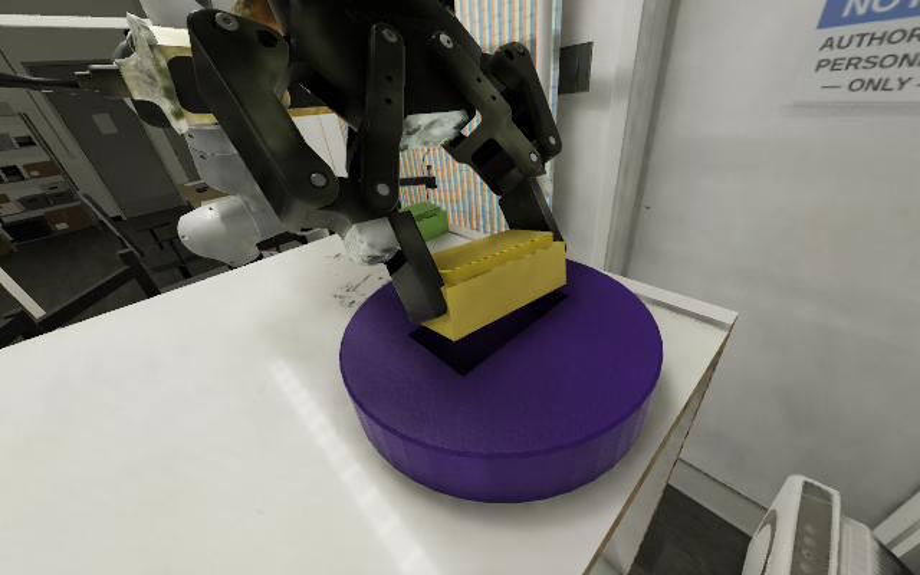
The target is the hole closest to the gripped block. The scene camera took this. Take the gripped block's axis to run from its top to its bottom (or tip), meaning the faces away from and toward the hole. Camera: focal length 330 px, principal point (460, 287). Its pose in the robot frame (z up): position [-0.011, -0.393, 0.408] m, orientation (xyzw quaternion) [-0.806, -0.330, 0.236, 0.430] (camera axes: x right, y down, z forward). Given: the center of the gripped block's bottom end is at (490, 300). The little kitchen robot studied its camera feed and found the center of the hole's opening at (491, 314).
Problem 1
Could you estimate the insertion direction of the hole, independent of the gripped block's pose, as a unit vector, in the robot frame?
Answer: [0.00, 0.00, -1.00]
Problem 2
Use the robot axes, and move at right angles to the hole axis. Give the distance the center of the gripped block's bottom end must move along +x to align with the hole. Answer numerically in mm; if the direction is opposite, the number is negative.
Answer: 0.5
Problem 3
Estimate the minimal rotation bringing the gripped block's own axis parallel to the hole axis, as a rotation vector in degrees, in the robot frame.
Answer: [6, 10, 0]
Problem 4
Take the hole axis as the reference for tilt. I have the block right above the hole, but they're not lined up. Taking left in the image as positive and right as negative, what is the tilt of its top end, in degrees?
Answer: 3.1°
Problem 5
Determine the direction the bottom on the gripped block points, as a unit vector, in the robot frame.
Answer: [0.17, -0.10, -0.98]
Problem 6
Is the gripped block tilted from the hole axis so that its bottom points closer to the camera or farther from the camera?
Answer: closer
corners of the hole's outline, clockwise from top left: (407, 334), (510, 273), (568, 295), (463, 376)
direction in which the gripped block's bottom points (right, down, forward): [0.14, 0.93, 0.34]
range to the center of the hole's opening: 14.7 cm
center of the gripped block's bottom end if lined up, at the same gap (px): (490, 300)
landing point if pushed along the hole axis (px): (491, 313)
